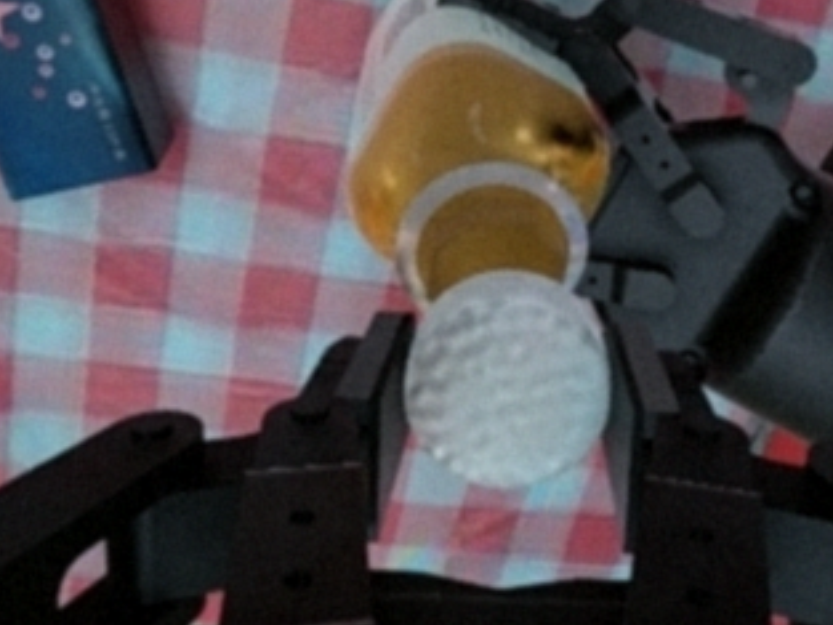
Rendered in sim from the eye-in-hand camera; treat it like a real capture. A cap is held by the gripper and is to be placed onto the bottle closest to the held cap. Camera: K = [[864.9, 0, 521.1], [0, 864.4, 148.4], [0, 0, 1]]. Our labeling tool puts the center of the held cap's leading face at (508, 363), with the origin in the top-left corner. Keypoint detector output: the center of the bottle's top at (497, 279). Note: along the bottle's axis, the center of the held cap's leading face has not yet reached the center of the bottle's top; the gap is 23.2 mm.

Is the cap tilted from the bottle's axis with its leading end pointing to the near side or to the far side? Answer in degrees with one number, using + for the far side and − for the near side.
+14
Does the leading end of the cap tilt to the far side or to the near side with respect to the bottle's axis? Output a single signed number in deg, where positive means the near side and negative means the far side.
-14
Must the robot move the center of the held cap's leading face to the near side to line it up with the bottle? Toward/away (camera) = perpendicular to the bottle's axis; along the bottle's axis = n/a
Yes
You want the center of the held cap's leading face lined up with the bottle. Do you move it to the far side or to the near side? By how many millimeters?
Near side, 3 mm
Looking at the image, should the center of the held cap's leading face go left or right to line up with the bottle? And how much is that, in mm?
Right, 1 mm
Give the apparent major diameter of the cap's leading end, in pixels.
194 px
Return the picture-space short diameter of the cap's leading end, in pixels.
182 px
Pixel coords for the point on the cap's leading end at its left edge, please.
(413, 377)
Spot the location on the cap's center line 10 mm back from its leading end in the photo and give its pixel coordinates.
(507, 387)
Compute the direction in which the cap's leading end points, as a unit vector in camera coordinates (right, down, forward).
[0.00, -0.17, 0.99]
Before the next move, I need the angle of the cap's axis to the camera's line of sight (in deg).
24°
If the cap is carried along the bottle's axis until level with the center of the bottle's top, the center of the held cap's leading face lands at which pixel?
(496, 294)
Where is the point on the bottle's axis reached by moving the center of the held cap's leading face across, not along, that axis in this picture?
(509, 347)
